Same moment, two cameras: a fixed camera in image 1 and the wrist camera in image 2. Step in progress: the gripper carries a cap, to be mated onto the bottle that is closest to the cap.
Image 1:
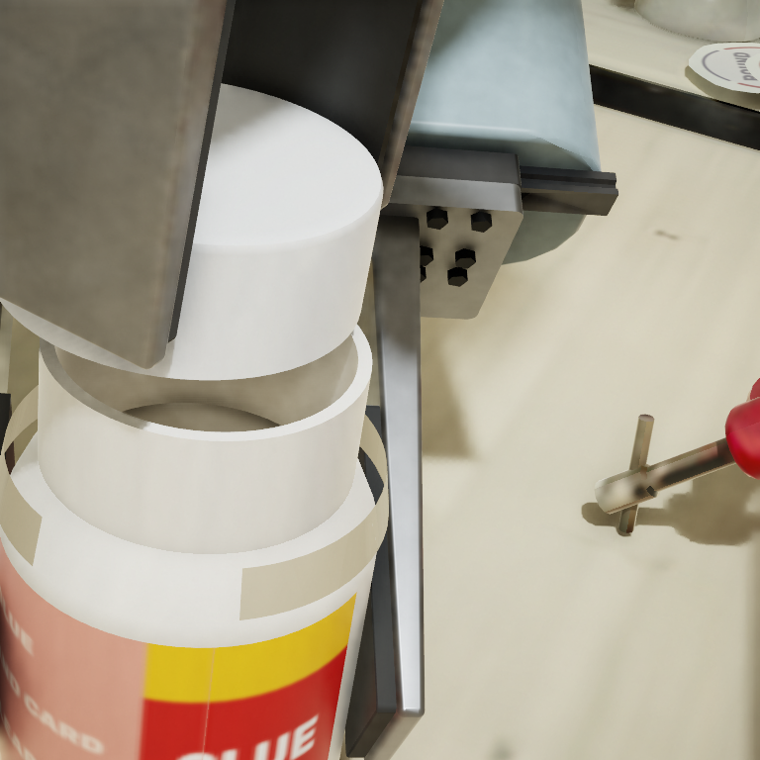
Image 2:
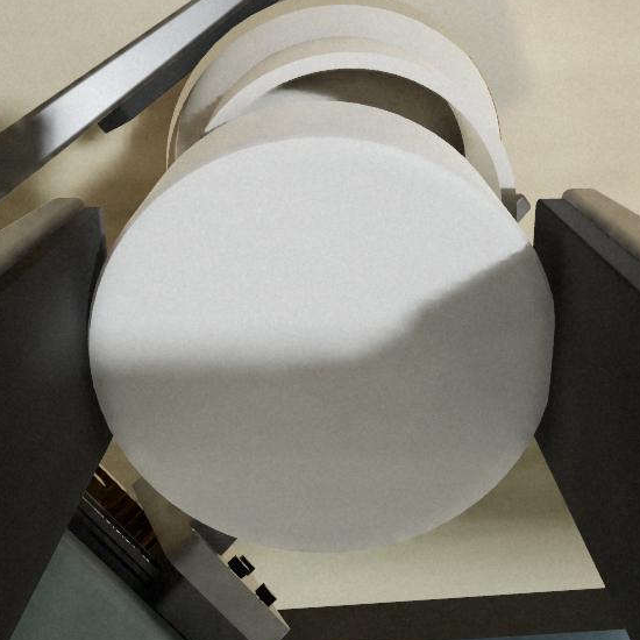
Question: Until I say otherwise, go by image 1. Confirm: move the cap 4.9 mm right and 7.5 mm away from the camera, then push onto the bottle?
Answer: No. That move goes the wrong way. Move the cap 4.9 mm right and 7.5 mm toward the camera. Then slide it straight on.
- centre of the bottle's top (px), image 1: (209, 342)
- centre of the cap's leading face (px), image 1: (179, 277)
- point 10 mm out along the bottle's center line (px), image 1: (214, 280)
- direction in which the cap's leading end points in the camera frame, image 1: [-0.17, 0.83, 0.53]
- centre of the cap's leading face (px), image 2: (320, 296)
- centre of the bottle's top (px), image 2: (347, 224)
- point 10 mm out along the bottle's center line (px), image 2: (350, 252)
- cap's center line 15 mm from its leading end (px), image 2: (320, 348)
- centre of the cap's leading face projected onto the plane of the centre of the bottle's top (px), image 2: (319, 278)
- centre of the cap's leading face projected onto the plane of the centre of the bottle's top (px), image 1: (176, 312)
